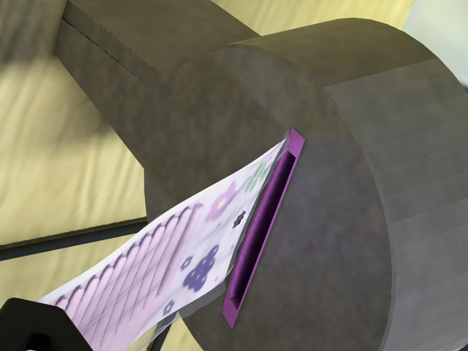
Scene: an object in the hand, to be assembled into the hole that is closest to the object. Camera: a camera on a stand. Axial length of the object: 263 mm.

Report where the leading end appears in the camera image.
(256, 209)
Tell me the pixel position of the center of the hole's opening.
(259, 229)
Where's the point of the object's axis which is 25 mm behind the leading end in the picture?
(218, 238)
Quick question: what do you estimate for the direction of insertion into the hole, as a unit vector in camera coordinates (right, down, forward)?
[0.75, -0.22, 0.62]
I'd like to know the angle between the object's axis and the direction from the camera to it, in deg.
37
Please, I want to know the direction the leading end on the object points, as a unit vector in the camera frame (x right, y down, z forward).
[0.49, -0.34, 0.80]
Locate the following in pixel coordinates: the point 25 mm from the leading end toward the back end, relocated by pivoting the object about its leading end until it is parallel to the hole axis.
(196, 228)
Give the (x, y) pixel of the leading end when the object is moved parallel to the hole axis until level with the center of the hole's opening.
(264, 207)
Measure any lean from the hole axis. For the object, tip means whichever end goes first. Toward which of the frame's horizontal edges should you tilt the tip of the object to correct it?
Toward the bottom edge
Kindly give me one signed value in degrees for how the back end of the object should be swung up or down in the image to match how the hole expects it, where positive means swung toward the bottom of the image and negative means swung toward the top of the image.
-12°
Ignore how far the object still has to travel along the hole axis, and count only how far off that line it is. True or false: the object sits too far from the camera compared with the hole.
False
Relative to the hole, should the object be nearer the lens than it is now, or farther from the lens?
Farther
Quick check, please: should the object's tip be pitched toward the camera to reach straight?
Yes
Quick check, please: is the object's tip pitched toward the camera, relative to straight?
No
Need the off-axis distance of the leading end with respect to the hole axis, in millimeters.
8.8
